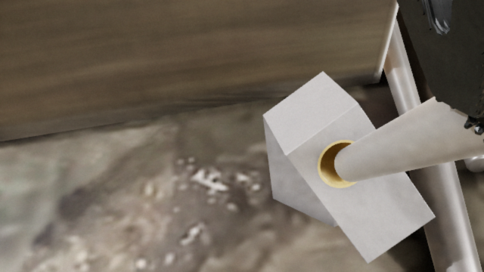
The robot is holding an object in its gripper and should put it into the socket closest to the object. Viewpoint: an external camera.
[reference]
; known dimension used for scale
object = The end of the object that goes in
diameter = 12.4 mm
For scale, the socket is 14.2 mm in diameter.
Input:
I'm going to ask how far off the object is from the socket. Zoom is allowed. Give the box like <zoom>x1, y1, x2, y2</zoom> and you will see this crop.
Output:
<zoom>230, 22, 480, 272</zoom>
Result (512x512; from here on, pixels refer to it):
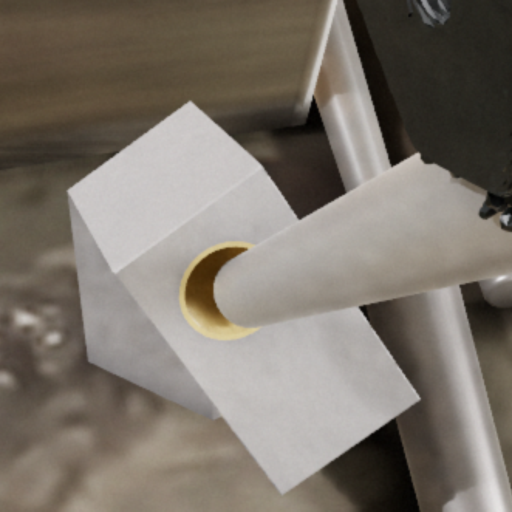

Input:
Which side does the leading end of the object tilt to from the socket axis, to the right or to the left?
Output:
left

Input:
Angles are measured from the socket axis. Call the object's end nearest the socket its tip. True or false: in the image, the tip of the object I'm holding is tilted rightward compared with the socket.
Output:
False

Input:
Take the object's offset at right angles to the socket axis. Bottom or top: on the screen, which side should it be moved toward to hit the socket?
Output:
bottom

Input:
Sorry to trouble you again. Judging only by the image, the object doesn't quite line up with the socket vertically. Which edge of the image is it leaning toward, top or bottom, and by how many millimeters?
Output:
Top, 3.5 mm

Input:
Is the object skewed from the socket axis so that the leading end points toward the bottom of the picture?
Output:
yes
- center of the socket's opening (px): [230, 291]
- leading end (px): [246, 292]
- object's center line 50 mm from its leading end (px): [398, 234]
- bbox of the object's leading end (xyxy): [211, 256, 281, 328]
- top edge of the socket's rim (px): [233, 246]
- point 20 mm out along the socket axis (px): [271, 343]
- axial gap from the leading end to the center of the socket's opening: 9.5 mm
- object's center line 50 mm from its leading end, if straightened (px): [379, 458]
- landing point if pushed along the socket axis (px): [228, 269]
